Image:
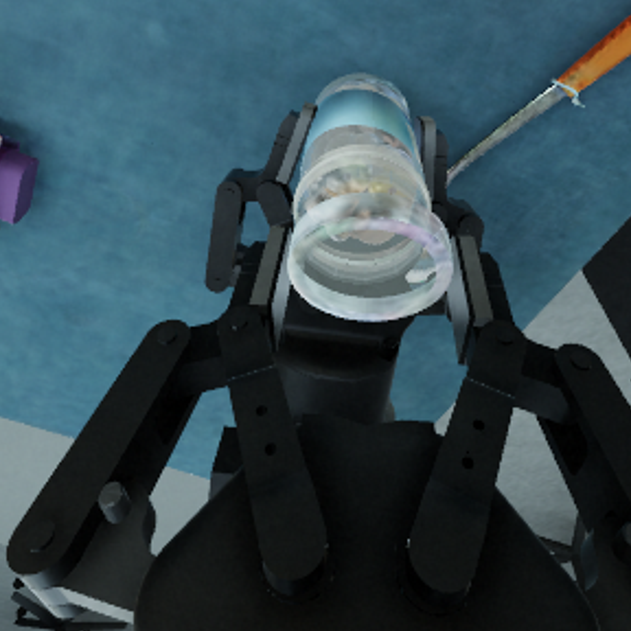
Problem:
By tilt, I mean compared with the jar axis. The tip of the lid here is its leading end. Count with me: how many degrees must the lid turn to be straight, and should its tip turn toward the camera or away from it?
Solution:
10 degrees, away from the camera.

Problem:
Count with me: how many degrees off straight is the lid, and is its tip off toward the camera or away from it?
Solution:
10 degrees, toward the camera.

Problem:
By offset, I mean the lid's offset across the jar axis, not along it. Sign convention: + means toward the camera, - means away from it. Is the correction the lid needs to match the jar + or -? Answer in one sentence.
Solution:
The correction is -.

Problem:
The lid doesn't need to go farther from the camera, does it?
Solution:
Yes, it does.

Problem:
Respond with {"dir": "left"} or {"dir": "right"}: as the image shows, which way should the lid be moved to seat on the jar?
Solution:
{"dir": "left"}

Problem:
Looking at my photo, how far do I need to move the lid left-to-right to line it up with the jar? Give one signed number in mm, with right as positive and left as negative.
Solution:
-2.2 mm

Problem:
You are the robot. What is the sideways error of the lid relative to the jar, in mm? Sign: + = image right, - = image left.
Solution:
+2.2 mm
